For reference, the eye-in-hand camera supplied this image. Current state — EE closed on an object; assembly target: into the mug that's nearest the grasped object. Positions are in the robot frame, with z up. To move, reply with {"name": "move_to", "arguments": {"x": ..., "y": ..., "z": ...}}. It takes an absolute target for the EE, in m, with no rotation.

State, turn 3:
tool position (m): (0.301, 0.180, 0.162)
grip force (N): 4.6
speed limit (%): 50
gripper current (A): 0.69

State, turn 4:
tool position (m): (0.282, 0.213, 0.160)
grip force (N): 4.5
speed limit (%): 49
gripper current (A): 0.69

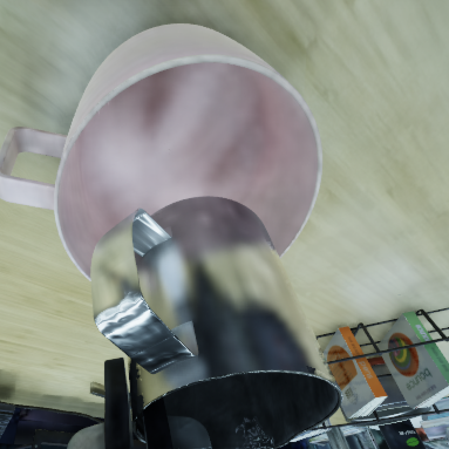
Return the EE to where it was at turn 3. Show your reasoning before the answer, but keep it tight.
Now at (0.282, 0.213, 0.160)
Move by (0.019, -0.033, 0.002)
x: 0.282 + 0.019 = 0.301
y: 0.213 - 0.033 = 0.180
z: 0.160 + 0.002 = 0.162
So: {"name": "move_to", "arguments": {"x": 0.301, "y": 0.180, "z": 0.162}}
